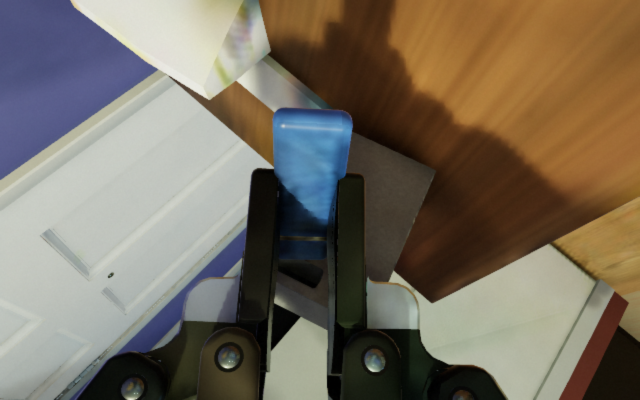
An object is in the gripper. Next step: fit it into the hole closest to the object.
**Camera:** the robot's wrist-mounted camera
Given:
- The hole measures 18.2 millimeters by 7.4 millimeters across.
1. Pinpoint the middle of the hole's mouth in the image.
(296, 268)
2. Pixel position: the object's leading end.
(300, 254)
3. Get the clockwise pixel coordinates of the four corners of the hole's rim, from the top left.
(277, 246), (325, 270), (315, 290), (266, 265)
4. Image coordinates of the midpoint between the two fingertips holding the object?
(306, 184)
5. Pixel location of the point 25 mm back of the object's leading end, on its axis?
(306, 205)
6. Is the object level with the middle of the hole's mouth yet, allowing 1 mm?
No
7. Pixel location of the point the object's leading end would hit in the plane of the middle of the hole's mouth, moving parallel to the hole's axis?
(297, 268)
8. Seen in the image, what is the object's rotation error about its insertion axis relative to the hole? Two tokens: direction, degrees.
anticlockwise 27.2
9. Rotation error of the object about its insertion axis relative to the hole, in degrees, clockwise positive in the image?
-27.2
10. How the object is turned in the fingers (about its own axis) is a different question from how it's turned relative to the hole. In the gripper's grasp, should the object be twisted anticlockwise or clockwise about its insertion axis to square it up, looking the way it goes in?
Clockwise
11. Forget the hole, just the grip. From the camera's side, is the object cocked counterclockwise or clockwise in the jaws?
counterclockwise
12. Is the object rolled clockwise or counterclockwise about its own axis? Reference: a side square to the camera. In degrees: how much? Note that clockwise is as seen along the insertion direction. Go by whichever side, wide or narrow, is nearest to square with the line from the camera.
7.1° counterclockwise
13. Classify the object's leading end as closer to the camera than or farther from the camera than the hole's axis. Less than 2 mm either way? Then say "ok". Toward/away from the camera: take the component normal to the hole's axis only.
ok
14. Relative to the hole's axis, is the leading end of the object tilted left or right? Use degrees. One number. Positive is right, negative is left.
+2.3
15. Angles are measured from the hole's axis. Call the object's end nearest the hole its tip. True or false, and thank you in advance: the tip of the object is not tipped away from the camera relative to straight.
True
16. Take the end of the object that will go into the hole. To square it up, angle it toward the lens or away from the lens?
Away from the lens
